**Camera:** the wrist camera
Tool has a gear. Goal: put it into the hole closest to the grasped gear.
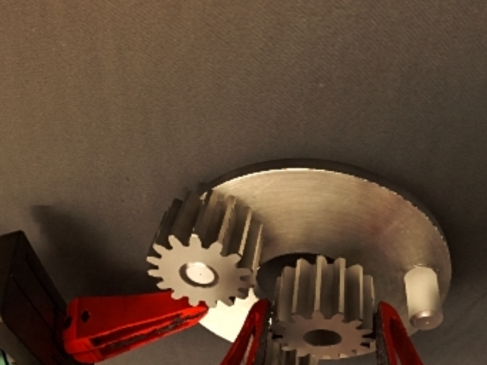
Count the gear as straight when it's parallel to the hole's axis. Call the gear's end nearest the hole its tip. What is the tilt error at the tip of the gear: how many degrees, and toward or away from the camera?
4° toward the camera
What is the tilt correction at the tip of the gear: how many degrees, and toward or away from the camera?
4° away from the camera
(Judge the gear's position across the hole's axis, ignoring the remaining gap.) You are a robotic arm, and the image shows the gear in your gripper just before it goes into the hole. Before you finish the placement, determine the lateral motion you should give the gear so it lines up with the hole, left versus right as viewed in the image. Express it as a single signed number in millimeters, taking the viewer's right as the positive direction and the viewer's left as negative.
-9 mm
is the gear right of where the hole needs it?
yes
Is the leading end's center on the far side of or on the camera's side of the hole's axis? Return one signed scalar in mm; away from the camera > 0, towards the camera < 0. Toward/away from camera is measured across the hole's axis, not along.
-15
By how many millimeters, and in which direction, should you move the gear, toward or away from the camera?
15 mm away from the camera
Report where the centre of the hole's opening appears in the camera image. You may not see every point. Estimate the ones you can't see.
[305, 290]
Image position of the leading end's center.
[325, 286]
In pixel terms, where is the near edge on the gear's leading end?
[328, 255]
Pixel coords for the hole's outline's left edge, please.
[252, 286]
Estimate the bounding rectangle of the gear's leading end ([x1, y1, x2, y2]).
[277, 255, 374, 311]
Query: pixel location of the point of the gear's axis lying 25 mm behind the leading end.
[322, 337]
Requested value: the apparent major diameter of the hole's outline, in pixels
107 px
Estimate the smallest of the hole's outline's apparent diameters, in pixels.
66 px
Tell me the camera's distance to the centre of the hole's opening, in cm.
19.3 cm
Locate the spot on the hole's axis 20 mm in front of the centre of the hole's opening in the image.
[302, 325]
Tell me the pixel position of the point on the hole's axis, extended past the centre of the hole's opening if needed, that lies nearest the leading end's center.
[304, 304]
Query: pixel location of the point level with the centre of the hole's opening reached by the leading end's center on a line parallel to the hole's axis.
[325, 271]
